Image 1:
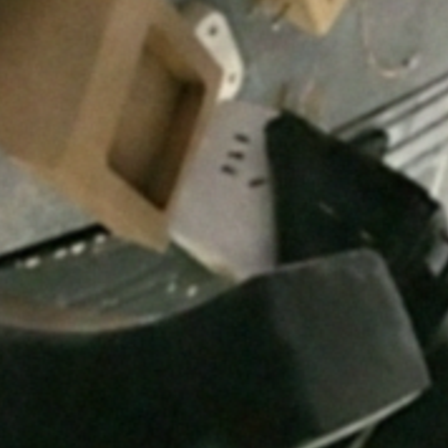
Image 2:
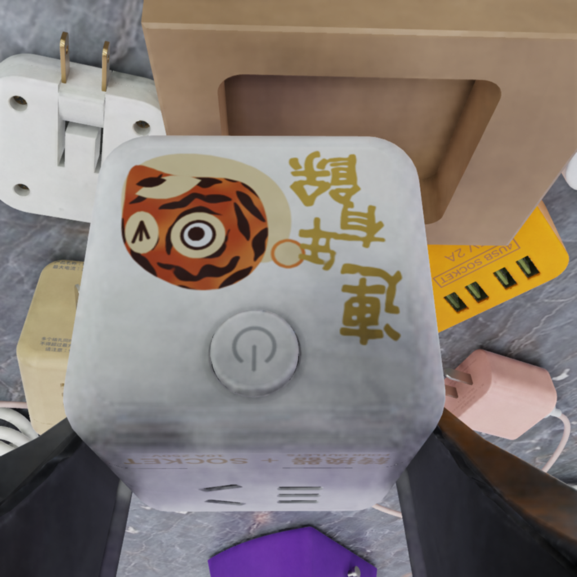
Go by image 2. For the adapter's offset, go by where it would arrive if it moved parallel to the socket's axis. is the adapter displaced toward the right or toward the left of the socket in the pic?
toward the left

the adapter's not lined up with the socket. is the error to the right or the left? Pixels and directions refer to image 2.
to the left

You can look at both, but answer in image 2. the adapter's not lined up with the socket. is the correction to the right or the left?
to the right

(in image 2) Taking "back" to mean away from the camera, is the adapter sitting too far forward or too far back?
too far forward

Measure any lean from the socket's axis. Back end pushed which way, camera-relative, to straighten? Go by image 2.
Away from the camera.
